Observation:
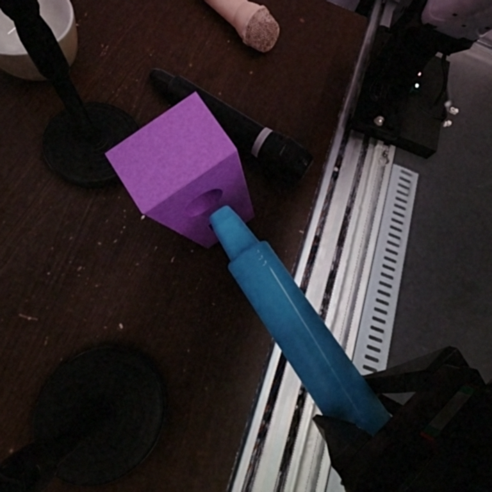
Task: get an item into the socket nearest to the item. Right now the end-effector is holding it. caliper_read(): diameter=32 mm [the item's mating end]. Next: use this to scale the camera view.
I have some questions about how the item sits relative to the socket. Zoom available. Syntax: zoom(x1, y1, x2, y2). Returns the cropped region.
zoom(120, 140, 340, 360)
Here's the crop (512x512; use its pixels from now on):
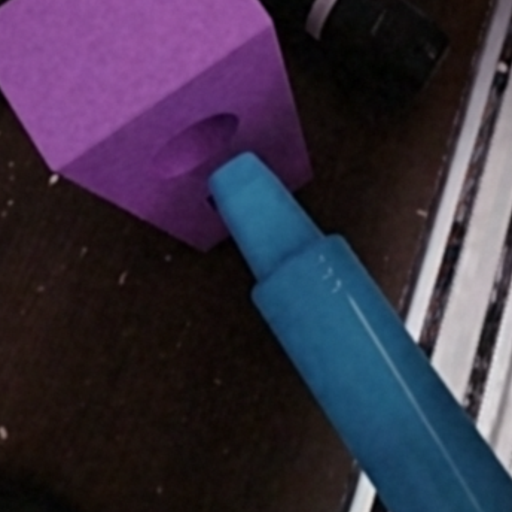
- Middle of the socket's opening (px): (194, 147)
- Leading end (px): (230, 168)
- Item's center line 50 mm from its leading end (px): (323, 306)
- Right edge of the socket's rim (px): (238, 117)
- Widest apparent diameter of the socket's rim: 106 px
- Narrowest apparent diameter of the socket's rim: 38 px
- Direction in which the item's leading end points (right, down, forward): [-0.55, -0.81, 0.18]
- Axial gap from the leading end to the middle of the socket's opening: 13.0 mm
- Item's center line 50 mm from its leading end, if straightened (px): (323, 306)
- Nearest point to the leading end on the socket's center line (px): (217, 181)
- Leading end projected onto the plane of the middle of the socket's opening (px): (207, 134)
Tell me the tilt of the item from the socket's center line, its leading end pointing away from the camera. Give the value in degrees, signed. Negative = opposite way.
1
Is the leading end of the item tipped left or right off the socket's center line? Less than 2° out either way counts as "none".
none
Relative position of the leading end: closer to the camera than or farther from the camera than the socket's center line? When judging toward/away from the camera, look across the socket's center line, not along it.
Closer
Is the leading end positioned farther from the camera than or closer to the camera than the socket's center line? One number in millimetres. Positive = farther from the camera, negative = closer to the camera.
-3.3
